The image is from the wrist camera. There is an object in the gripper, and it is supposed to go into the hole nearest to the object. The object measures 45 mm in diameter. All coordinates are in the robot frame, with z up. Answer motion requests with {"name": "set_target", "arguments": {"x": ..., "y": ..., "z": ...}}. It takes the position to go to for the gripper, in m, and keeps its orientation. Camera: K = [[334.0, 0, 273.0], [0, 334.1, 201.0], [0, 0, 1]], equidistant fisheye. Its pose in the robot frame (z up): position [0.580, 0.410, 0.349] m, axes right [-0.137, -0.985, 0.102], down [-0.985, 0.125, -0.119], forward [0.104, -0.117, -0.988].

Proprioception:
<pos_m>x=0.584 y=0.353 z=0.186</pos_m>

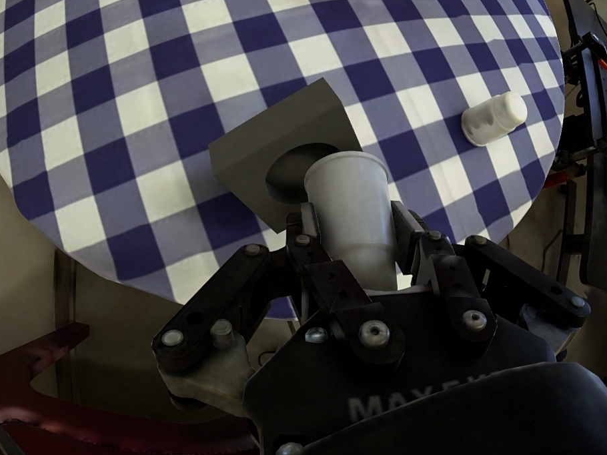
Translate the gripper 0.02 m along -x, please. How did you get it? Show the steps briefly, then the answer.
Now at x=0.584 y=0.353 z=0.186
Move by x=-0.020 y=0.000 z=0.000
x: 0.584 - 0.020 = 0.564
y: 0.353 + 0.000 = 0.353
z: 0.186 + 0.000 = 0.186
So: {"name": "set_target", "arguments": {"x": 0.564, "y": 0.353, "z": 0.186}}

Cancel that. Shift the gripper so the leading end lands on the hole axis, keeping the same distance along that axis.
{"name": "set_target", "arguments": {"x": 0.578, "y": 0.369, "z": 0.179}}
